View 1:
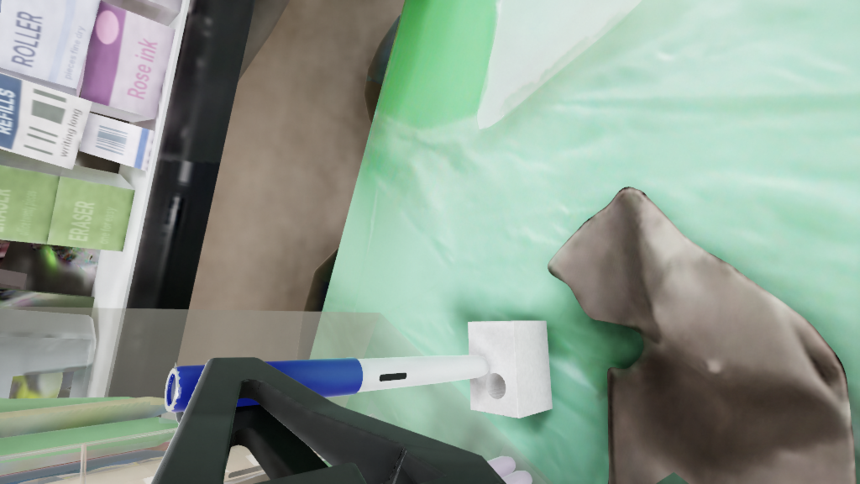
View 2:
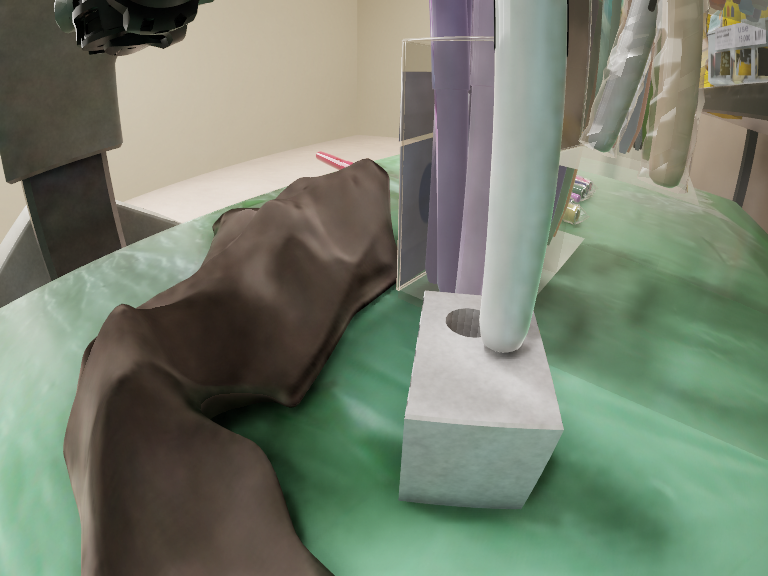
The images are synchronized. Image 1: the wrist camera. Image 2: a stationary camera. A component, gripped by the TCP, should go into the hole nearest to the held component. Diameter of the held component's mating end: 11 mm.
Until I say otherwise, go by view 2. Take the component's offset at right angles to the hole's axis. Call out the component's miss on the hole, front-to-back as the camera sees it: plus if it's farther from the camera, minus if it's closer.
-8.2 mm

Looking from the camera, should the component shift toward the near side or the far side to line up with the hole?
Far side

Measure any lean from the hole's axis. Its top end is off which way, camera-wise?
Toward the camera.

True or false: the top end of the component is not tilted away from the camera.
True

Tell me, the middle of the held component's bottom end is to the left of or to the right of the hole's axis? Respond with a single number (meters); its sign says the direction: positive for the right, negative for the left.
0.0077

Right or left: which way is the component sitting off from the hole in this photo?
right

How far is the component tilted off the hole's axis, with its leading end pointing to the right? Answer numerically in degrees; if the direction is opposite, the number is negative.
1.8

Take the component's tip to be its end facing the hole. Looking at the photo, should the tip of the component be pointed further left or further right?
It should be pointed further left.

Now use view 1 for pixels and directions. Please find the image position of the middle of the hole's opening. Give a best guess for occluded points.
(495, 385)

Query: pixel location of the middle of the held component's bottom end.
(483, 365)

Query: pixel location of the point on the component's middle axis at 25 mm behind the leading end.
(450, 368)

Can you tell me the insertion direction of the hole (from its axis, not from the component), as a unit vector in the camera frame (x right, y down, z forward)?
[0.72, 0.13, 0.68]

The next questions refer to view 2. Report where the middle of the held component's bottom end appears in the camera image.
(500, 343)

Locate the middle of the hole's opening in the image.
(470, 322)

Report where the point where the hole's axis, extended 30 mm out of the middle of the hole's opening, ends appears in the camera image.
(487, 200)

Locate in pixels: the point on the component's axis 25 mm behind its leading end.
(517, 237)

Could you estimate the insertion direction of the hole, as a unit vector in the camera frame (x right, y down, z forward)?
[-0.01, 0.87, 0.50]

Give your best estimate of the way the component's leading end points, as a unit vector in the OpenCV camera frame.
[0.03, 0.85, 0.52]

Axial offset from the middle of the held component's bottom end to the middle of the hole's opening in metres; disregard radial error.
0.0014 m

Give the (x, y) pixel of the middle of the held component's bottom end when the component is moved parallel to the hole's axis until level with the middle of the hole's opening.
(499, 348)

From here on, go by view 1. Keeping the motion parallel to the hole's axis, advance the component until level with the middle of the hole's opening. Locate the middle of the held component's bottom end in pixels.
(485, 365)

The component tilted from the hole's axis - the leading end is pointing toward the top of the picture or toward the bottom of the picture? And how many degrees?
1.4 degrees down
